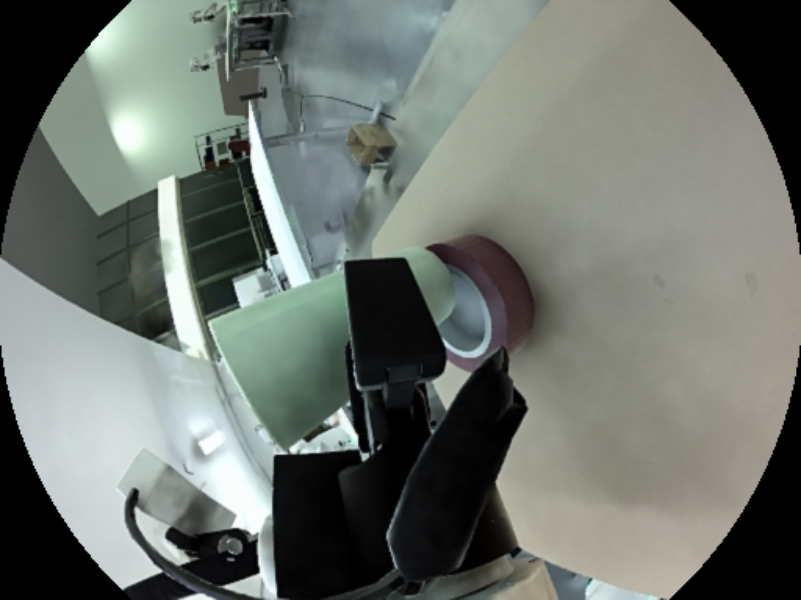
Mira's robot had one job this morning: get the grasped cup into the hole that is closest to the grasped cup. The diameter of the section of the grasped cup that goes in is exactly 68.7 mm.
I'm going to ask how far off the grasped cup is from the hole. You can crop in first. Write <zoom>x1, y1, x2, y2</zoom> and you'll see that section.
<zoom>210, 90, 550, 430</zoom>
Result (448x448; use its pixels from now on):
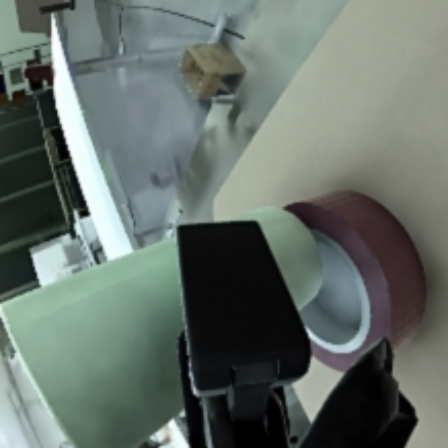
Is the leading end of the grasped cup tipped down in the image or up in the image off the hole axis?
up
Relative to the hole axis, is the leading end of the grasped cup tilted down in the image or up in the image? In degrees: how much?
up, 6°
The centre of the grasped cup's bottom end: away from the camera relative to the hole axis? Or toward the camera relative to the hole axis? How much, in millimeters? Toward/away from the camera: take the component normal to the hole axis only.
Can't tell exactly from this view: somewhere between 2.0 mm away and 12.0 mm away. I'd look again from closer, or from another side.
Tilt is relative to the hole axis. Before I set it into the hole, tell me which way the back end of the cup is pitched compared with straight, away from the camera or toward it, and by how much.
Toward the camera by 8°
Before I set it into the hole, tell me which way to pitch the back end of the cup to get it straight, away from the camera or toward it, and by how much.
Away from the camera by 8°
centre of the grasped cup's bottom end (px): (282, 255)
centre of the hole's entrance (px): (318, 293)
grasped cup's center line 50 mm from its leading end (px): (223, 289)
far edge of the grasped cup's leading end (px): (256, 271)
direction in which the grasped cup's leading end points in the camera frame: [0.71, -0.41, 0.58]
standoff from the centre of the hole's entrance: 9.4 mm
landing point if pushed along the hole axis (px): (294, 251)
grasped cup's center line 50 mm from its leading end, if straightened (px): (214, 284)
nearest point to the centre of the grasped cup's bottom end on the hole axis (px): (307, 299)
